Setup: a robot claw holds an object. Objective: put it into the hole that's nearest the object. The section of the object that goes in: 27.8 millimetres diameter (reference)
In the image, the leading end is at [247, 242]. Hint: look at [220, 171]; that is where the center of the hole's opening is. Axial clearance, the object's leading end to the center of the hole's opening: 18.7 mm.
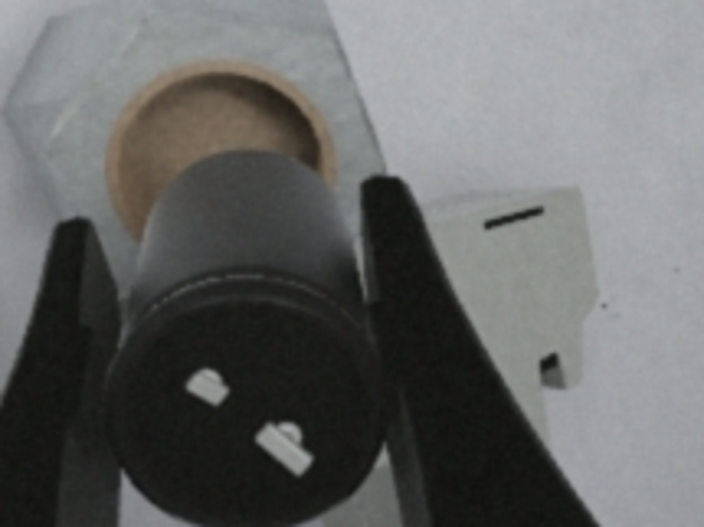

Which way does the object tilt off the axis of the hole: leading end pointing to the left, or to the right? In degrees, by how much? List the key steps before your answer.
Leading end at [247, 242]
30 mm back along its center line: [247, 349]
If it were straight, that would be at [246, 353]
The difference has a component of 0.5 px to the right
At about 9.04 px/mm, that's 0.5 / 9.04 = 0.1 mm
Its back end leans asin(0.1 / 30) = 0° that way
=> 0°
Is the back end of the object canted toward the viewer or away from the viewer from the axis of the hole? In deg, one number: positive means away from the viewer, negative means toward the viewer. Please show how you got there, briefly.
Leading end at [247, 242]
30 mm back along its center line: [247, 349]
If it were straight, that would be at [246, 353]
The difference has a component of 3.4 px toward the viewer
At about 8.05 px/mm, that's 3.4 / 8.05 = 0.4 mm
Its back end leans asin(0.4 / 30) = 1° that way, so its leading end points away from the viewer
=> -1
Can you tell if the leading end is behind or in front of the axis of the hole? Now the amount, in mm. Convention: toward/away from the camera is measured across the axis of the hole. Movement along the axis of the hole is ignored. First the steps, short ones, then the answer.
Leading end at [247, 242], hole at [220, 171]
Gap along the axis ≈ 18.7 mm
Pushed straight in, it lands at [248, 191]
Its miss has a component of 18.2 px away from the viewer
Scale that way ≈ 6.21 px/mm
Offset = 18.2 / 6.21 = 2.9 mm
=> behind, 2.9 mm
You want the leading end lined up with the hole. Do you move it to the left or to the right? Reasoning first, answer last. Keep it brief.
Leading end at [247, 242], hole at [220, 171]
Gap along the axis ≈ 18.7 mm
Pushed straight in, it lands at [248, 191]
Its miss has a component of 28.9 px to the right
Scale that way ≈ 6.65 px/mm
Offset = 28.9 / 6.65 = 4.3 mm
=> left
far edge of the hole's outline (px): [216, 265]
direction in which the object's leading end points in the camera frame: [0.02, -0.29, 0.96]
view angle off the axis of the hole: 21°
